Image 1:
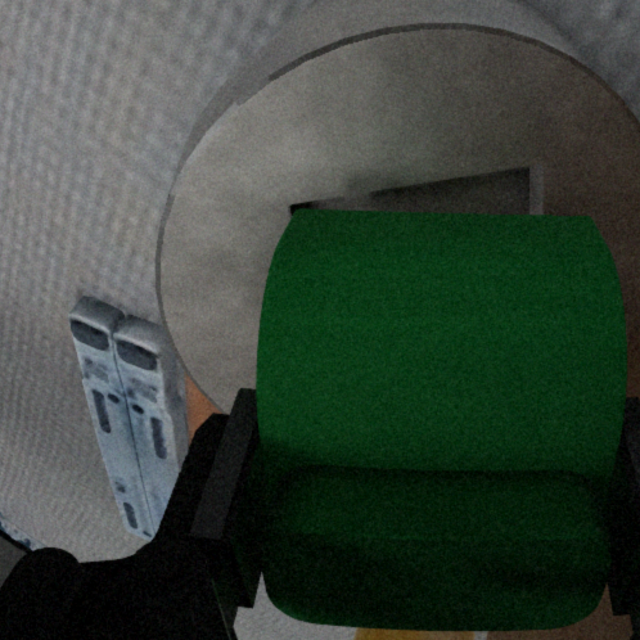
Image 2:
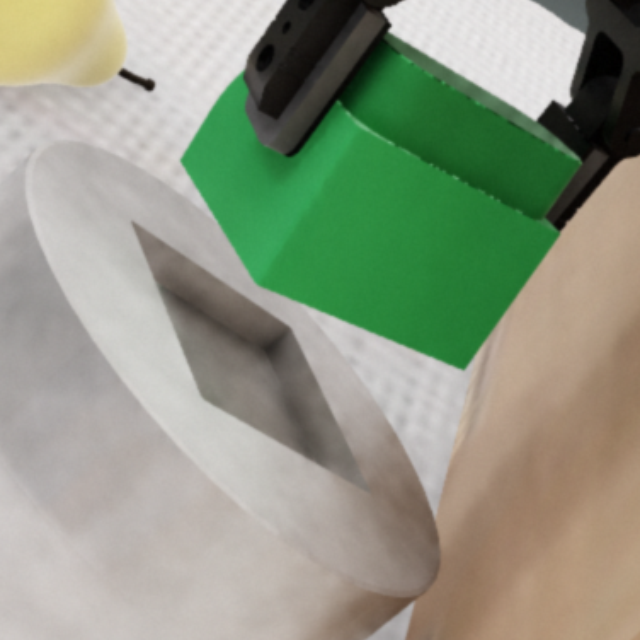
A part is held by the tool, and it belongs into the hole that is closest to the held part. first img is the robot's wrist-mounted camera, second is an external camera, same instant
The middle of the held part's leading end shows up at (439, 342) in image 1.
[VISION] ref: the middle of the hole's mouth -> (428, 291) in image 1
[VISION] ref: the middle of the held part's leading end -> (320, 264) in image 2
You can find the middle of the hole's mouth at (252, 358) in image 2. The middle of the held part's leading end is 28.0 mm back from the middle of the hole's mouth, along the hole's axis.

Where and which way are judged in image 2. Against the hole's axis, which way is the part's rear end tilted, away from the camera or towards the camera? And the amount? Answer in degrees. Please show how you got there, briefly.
If it were straight, the part would be seen about 77° from end-on
It's seen about 75° from end-on
Its rear end leans 77 - 75 = 2° towards the camera, so its leading end points away from the camera
Final answer: 2 deg towards
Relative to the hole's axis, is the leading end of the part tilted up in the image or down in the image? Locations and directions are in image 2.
down
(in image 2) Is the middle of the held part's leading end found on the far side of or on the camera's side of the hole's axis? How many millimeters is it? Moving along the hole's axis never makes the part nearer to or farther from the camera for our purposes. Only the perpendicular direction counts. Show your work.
Image 2: leading end at (320, 264), hole at (252, 358)
Image 1: leading end at (439, 342), hole at (428, 291)
Let g be the gap along the axis, d the offset away from image 2's camera, and s the offset downward in image 2
s ≈ -6.3 mm
In image 2 it looks 27.3 mm out along the axis: 0.95 g + 0.3 d = 27.3
In image 1 it looks -1.6 mm across the axis (right is positive): 0.83 d + 0.55 s = -1.6
Solving: g = 28.0 mm, d = 2.2 mm
Final answer: 2.2 mm to the far side
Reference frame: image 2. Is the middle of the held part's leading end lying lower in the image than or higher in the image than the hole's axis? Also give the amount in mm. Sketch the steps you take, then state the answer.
Leading end at (320, 264), hole at (252, 358)
Gap along the axis ≈ 28.0 mm
Pushed straight in, it lands at (237, 337)
Its miss has a component of 25.9 px up in the image
Scale that way ≈ 4.1 px/mm
Offset = 25.9 / 4.1 = 6.3 mm
Final answer: 6.3 mm higher
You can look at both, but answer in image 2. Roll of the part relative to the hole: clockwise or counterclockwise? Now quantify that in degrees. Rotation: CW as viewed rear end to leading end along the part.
6 deg clockwise
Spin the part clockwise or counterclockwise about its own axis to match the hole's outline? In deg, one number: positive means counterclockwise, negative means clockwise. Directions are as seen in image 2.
+6
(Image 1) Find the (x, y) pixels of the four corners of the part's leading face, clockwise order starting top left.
(294, 208), (593, 215), (560, 446), (310, 440)
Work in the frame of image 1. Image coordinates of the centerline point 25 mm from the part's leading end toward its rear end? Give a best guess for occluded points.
(439, 411)
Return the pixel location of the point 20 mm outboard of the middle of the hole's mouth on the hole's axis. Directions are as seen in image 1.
(445, 338)
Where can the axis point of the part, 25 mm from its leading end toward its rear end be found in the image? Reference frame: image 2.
(376, 178)
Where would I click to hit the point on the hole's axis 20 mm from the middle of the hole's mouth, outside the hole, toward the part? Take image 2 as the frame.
(312, 306)
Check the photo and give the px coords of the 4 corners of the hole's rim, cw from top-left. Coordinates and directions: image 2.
(129, 219), (291, 327), (372, 495), (201, 398)
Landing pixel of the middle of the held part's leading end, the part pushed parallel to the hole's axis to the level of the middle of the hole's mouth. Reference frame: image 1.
(415, 274)
